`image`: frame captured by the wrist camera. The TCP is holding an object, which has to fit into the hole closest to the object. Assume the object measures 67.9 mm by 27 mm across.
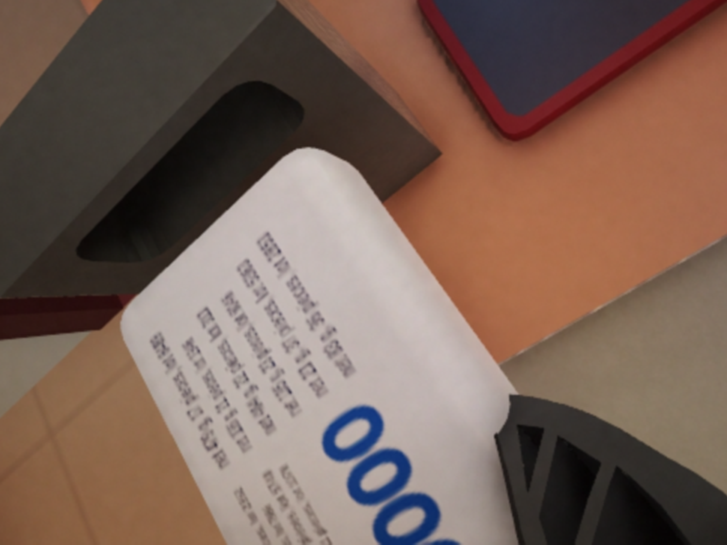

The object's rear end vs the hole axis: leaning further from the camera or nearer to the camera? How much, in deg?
1 deg further
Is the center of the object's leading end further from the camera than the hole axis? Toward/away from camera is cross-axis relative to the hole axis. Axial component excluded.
No
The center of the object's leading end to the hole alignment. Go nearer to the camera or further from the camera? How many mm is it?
4 mm further
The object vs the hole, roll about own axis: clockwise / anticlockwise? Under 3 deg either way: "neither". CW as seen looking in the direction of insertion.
neither
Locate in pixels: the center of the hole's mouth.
[192, 184]
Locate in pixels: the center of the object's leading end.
[228, 233]
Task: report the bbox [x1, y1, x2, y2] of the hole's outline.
[76, 80, 303, 262]
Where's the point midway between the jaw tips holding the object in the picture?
[399, 487]
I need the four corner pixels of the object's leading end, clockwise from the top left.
[116, 308], [294, 138], [337, 159], [179, 303]
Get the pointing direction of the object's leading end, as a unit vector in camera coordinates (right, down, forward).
[-0.55, -0.80, 0.24]
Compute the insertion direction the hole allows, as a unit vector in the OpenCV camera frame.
[-0.53, -0.81, 0.26]
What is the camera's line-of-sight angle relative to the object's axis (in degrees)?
64
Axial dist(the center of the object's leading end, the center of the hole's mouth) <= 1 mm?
No
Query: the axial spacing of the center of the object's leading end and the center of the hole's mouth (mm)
19
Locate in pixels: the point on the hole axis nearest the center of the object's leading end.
[224, 243]
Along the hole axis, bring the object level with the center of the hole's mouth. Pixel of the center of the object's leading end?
[194, 173]
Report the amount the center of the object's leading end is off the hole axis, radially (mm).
4
